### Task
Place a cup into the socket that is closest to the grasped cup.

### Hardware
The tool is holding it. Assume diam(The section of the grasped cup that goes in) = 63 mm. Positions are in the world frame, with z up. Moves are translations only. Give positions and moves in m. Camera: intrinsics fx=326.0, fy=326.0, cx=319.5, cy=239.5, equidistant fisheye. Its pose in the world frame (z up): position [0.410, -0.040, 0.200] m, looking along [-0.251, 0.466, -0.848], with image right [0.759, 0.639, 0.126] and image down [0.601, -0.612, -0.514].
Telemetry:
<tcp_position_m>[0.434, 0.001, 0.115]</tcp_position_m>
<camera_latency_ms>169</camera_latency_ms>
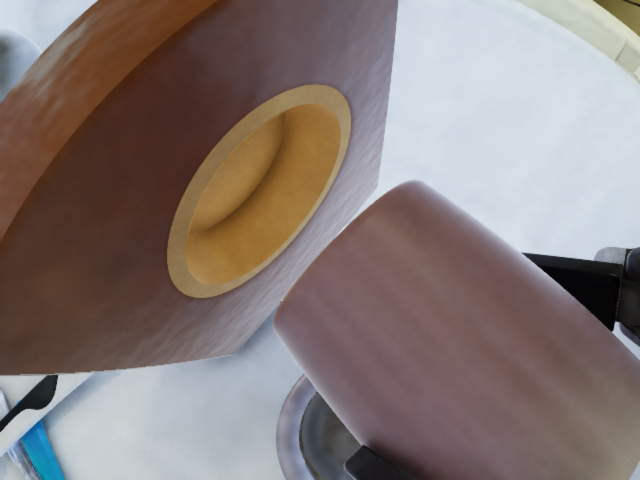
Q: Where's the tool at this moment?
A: [0.434, 0.001, 0.115]
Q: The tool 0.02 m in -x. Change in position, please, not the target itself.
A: [-0.020, 0.000, 0.000]
